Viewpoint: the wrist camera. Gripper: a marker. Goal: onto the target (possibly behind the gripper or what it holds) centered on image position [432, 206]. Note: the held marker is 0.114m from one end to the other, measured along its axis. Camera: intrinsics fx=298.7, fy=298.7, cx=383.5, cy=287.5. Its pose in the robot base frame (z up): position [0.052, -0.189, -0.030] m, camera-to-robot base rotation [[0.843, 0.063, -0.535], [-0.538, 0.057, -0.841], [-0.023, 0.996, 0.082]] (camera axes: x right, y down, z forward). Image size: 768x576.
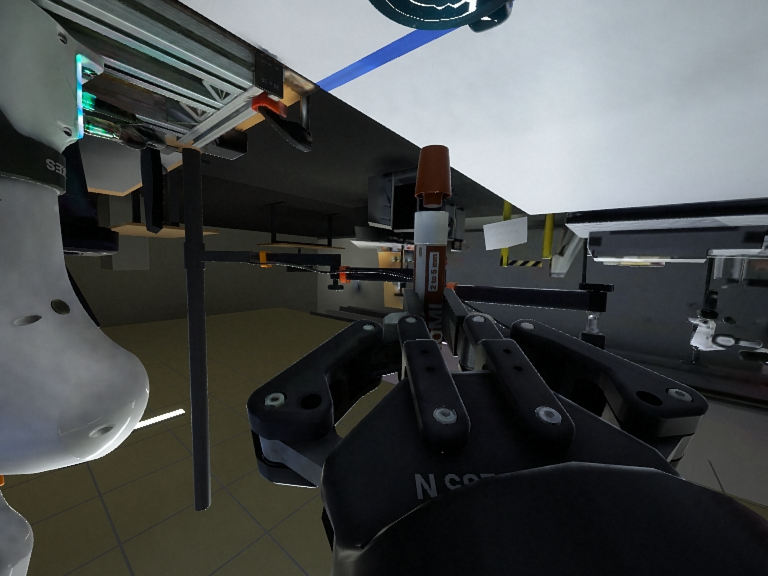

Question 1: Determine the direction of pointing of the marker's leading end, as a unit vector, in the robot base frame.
[0.04, 0.09, -1.00]
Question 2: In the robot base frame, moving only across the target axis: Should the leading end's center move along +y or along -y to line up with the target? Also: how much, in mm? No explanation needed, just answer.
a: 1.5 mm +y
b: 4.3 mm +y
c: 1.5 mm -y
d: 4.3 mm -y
b
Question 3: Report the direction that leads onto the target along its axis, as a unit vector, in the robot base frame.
[0.00, 0.00, -1.00]
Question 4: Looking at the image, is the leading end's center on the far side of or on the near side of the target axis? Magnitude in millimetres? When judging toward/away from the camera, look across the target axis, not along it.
Can't tell exactly from this view: somewhere between 2.0 mm to the far side and 14.0 mm to the far side. A closer look or another angle would help.
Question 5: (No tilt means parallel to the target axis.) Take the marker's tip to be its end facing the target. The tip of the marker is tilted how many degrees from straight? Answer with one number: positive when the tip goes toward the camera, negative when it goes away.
+6°
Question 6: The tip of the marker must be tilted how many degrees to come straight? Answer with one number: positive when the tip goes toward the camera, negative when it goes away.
-6°
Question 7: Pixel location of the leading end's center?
(431, 212)
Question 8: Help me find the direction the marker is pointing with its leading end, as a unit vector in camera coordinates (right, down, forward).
[0.01, -0.98, -0.18]
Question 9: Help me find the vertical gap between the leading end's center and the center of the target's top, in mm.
2.3
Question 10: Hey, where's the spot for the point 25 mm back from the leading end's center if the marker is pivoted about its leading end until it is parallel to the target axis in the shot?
(429, 259)
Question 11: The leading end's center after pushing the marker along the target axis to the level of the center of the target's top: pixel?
(431, 207)
